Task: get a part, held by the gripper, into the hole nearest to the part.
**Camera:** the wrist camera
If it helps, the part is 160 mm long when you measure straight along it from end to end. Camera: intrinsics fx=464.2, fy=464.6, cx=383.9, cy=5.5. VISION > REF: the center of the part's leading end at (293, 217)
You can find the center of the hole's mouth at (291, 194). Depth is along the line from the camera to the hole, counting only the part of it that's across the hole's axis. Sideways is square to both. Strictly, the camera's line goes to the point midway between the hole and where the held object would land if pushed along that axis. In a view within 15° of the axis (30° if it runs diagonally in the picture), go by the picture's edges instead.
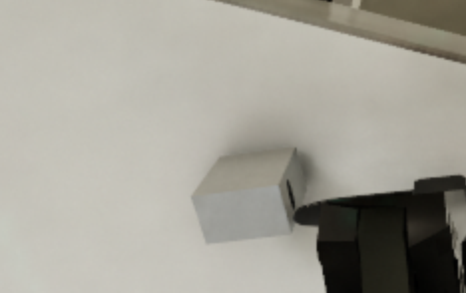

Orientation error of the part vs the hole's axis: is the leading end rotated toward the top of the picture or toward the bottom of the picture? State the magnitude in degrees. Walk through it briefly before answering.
Leading end at (293, 217)
10 mm back along its center line: (316, 214)
If it were straight, that would be at (316, 214)
The difference has a component of 0.3 px toward the top of the picture
At about 2.58 px/mm, that's 0.3 / 2.58 = 0.1 mm
Its tail end leans asin(0.1 / 10) = 1° that way, so its leading end points toward the bottom of the picture
Answer: 1° down
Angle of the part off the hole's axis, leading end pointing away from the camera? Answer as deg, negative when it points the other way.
0
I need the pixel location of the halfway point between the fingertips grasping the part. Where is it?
(443, 198)
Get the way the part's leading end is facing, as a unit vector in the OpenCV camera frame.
[-0.98, 0.17, 0.10]
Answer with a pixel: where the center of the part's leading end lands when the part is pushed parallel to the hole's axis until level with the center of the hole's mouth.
(288, 218)
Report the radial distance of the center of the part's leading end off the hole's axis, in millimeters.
10.3
